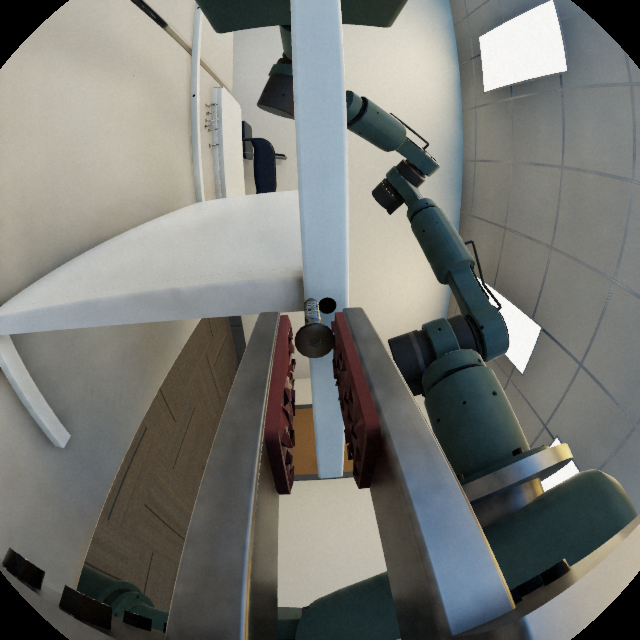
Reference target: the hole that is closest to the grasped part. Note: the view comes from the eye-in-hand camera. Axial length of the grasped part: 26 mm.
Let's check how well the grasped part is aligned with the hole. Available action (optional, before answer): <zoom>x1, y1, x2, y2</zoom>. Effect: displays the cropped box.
<zoom>260, 260, 360, 360</zoom>
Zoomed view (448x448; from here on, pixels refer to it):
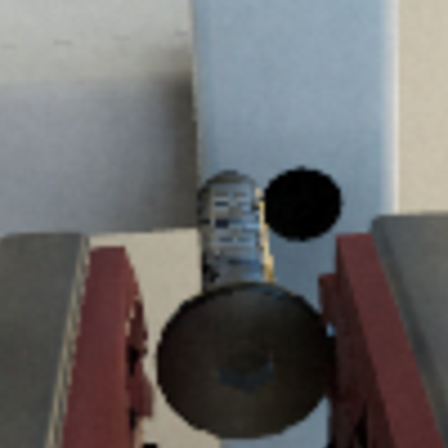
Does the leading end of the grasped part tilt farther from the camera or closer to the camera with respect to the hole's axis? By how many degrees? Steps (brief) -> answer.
If it were straight, the grasped part would be seen about 27° from end-on
It's seen about 22° from end-on
Its tail end leans 27 - 22 = 5° closer to the camera, so its leading end points farther from the camera
Answer: 5° farther
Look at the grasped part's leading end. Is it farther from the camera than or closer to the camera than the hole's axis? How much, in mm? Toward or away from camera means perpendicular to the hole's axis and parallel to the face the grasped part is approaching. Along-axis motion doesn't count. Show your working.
Leading end at (229, 198), hole at (301, 205)
Gap along the axis ≈ 1.6 mm
Pushed straight in, it lands at (228, 188)
Its miss has a component of 25.0 px closer to the camera
Scale that way ≈ 11.57 px/mm
Offset = 25.0 / 11.57 = 2.2 mm
Answer: 2.2 mm closer
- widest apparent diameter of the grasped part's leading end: 63 px
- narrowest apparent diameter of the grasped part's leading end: 58 px
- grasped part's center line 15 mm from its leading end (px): (237, 284)
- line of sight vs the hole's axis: 28°
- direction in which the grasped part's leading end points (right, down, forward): [-0.06, -0.42, 0.90]
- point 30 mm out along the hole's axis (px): (342, 445)
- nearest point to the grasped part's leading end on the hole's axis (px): (303, 214)
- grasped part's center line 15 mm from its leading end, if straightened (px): (235, 302)
